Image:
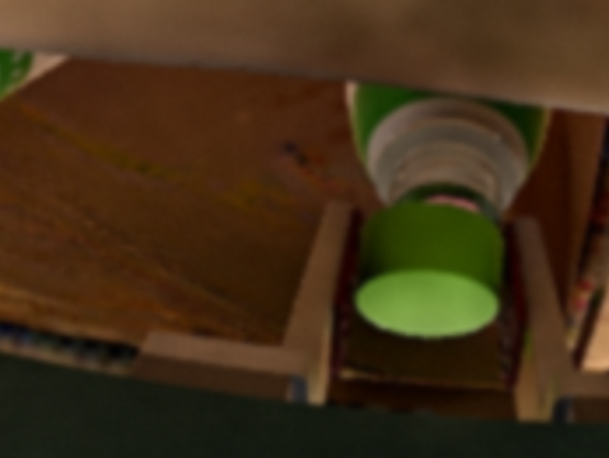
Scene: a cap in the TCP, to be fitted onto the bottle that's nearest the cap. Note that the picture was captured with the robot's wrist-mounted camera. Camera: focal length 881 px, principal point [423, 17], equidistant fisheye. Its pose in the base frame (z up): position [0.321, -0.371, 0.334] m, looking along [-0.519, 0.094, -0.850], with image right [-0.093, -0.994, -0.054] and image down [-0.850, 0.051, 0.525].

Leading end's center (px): [430, 241]
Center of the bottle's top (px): [443, 224]
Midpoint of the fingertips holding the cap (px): [430, 245]
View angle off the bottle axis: 45.1°
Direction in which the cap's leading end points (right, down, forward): [0.05, -0.68, 0.73]
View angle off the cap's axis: 57.8°
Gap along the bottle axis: 0.005 m
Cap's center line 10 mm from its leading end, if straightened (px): [428, 275]
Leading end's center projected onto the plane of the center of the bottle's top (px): [431, 224]
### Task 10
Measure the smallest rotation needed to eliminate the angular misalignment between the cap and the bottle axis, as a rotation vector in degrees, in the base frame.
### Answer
[1, 11, 0]
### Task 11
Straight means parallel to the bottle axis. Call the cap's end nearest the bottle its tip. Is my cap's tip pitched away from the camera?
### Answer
No.
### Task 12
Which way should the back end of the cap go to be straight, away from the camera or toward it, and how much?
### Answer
Toward the camera, 11.5 degrees.
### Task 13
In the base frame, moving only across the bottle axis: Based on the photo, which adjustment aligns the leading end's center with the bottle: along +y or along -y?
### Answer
-y
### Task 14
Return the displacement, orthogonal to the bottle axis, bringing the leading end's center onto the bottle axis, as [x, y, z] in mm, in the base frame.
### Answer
[-0.1, -2.7, 0.0]
